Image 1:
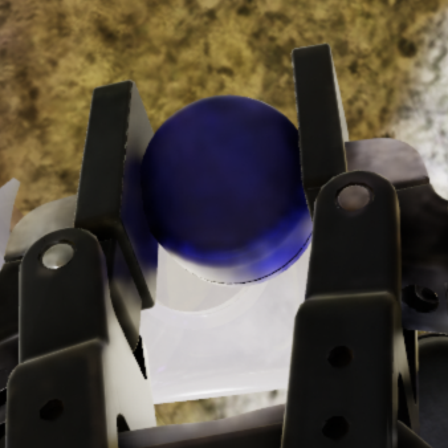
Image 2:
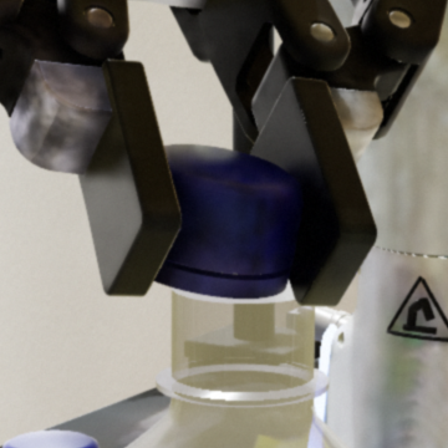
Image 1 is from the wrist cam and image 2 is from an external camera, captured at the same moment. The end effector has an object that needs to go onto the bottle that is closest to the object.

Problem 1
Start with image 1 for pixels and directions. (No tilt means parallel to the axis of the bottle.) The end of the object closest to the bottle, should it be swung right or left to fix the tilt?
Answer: It should be swung left.
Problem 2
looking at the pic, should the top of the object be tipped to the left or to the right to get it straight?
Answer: right
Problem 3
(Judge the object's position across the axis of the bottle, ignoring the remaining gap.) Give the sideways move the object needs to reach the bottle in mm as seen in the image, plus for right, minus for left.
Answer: -9 mm
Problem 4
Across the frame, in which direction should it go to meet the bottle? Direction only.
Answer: left
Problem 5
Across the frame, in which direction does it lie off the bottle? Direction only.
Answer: right
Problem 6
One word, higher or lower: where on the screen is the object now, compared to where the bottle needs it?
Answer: higher
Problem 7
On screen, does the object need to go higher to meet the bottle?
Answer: No
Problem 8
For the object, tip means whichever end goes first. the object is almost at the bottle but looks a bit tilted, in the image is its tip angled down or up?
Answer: its tip is angled down.
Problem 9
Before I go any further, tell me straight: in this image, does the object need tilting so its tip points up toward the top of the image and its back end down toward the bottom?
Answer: Yes
